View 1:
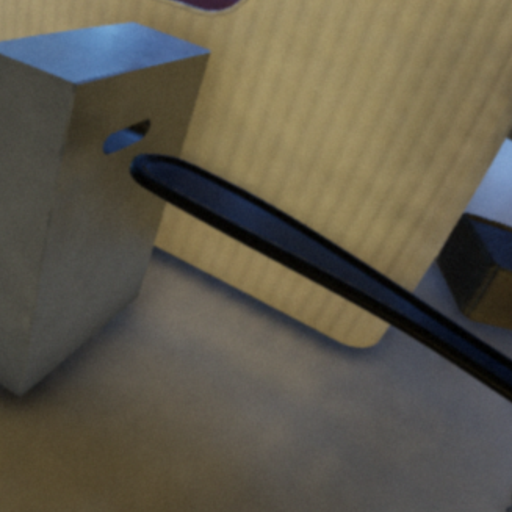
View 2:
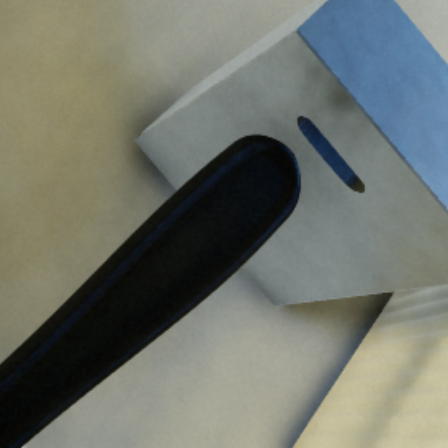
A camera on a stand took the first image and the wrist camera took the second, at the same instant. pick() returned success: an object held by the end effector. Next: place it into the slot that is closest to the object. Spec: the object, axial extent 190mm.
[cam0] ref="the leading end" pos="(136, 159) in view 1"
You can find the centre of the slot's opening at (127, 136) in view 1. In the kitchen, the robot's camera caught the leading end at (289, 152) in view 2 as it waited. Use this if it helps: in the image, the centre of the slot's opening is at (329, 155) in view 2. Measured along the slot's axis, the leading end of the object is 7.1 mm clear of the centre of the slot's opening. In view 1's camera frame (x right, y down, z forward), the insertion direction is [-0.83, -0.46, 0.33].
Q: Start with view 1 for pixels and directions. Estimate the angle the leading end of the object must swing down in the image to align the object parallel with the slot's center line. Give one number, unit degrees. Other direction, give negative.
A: 3
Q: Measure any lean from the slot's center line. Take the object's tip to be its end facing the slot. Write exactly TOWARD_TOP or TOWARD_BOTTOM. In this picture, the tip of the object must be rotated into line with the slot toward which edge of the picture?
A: TOWARD_BOTTOM
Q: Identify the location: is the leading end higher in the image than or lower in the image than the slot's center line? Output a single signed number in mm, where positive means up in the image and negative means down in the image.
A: -3.8
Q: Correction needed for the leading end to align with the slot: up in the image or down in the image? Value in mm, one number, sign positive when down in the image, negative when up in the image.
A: -3.8
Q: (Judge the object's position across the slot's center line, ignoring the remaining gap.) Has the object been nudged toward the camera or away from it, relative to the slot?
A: Toward it
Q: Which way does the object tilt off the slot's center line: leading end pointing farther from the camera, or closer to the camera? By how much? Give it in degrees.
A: 2° farther
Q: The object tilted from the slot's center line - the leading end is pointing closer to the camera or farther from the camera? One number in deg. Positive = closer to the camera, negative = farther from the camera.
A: -2
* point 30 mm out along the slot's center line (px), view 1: (237, 188)
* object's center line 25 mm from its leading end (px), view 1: (229, 211)
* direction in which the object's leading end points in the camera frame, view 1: [-0.79, -0.50, 0.36]
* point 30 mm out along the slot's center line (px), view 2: (247, 248)
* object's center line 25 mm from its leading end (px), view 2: (210, 225)
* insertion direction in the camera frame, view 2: [0.63, -0.55, 0.55]
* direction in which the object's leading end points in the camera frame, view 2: [0.68, -0.51, 0.52]
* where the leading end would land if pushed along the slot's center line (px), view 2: (307, 132)
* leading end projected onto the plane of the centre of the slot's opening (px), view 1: (111, 147)
